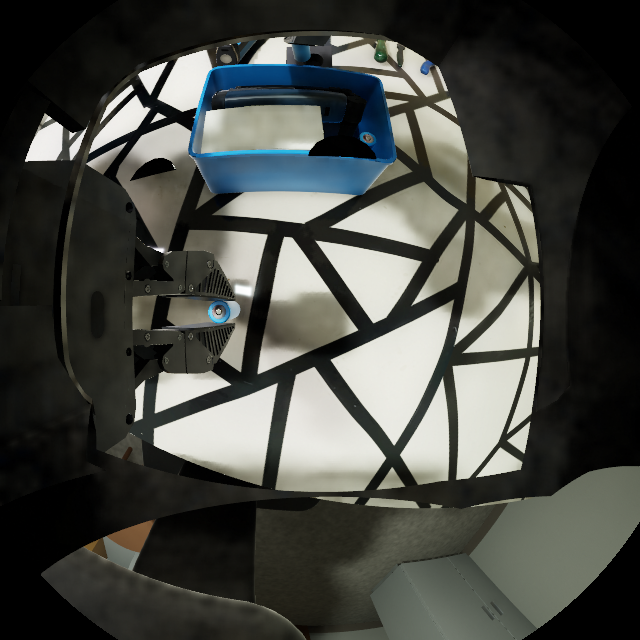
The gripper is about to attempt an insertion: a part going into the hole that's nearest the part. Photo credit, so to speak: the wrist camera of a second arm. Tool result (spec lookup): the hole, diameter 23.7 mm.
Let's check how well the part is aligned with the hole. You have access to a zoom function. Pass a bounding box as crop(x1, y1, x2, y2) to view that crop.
crop(240, 0, 340, 100)
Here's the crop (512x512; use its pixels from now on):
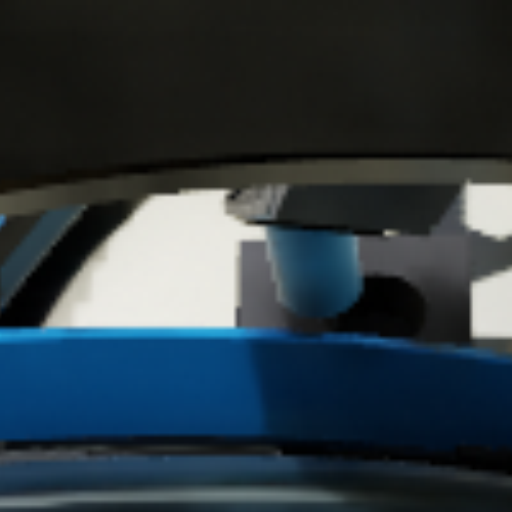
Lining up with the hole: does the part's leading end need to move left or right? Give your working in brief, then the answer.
Leading end at (319, 288), hole at (375, 310)
Gap along the axis ≈ 13.2 mm
Pushed straight in, it lands at (322, 313)
Its miss has a component of 52.6 px left
Scale that way ≈ 4.39 px/mm
Offset = 52.6 / 4.39 = 12.0 mm
Answer: right
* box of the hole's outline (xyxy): [323, 273, 427, 349]
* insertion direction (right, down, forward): [-0.01, -0.44, 0.90]
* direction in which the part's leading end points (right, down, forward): [0.01, -0.50, 0.86]
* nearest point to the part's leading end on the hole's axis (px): (374, 285)
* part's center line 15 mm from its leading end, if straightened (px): (316, 256)
